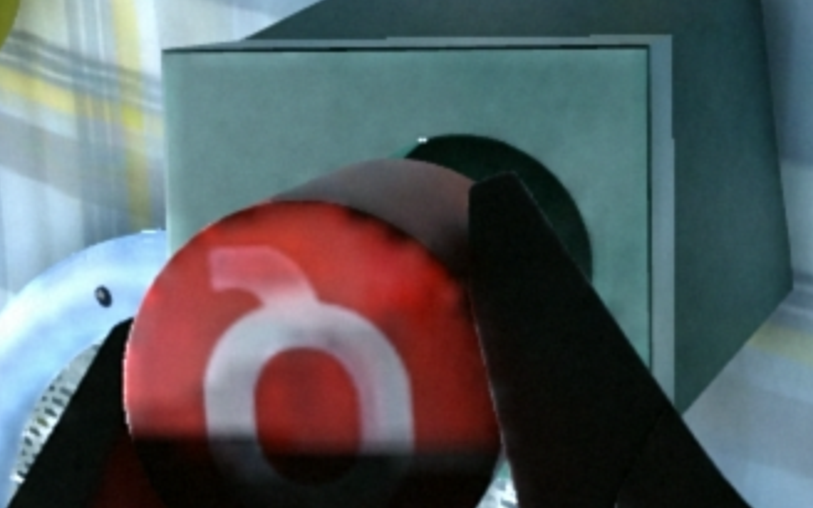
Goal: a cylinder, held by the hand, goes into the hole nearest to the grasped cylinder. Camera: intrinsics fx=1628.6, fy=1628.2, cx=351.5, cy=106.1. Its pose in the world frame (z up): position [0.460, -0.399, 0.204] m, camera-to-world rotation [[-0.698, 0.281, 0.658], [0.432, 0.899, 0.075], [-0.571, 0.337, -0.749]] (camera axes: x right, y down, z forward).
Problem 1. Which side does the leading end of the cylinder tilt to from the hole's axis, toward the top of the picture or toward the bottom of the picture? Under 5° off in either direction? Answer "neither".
neither

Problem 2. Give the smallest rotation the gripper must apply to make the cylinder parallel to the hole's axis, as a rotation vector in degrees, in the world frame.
[0, 0, 0]

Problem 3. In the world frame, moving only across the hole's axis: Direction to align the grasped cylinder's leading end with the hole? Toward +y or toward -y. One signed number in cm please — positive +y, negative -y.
0.2

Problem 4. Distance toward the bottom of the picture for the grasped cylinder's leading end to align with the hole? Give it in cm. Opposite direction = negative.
0.5

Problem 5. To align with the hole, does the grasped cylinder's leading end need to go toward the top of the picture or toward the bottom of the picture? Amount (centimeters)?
down, 0.5 cm

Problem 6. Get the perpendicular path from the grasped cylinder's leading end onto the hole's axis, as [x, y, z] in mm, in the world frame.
[6.7, 1.9, 3.3]

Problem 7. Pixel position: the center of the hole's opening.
(462, 263)

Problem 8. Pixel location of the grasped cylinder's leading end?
(398, 318)

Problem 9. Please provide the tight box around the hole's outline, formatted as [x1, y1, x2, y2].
[337, 134, 592, 392]

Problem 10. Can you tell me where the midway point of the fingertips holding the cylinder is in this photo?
(323, 291)

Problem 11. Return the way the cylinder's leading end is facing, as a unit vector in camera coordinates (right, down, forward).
[0.27, -0.08, 0.96]

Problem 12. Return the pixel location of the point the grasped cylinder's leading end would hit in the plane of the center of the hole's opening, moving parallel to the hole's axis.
(510, 227)
